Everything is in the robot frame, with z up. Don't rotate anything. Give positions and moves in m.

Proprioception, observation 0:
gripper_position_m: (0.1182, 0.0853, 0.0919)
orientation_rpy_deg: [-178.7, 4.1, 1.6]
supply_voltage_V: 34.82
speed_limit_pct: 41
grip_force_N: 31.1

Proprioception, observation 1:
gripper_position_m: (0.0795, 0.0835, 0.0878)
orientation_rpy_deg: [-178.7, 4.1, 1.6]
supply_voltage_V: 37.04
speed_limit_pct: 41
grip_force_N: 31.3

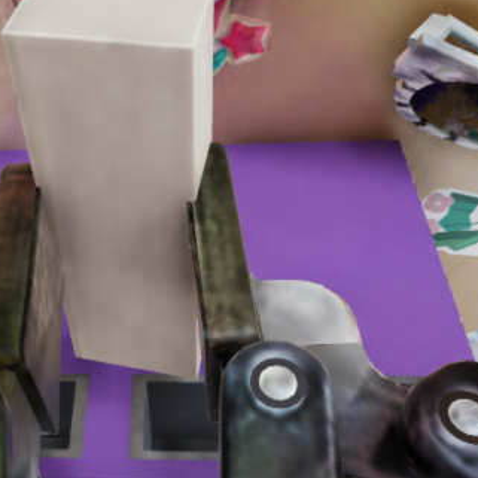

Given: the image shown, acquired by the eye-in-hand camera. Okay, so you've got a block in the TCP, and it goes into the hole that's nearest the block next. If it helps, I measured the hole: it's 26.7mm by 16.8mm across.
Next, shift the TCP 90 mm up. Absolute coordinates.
(0.0795, 0.0835, 0.1778)
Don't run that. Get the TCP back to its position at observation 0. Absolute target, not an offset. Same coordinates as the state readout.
(0.1182, 0.0853, 0.0919)
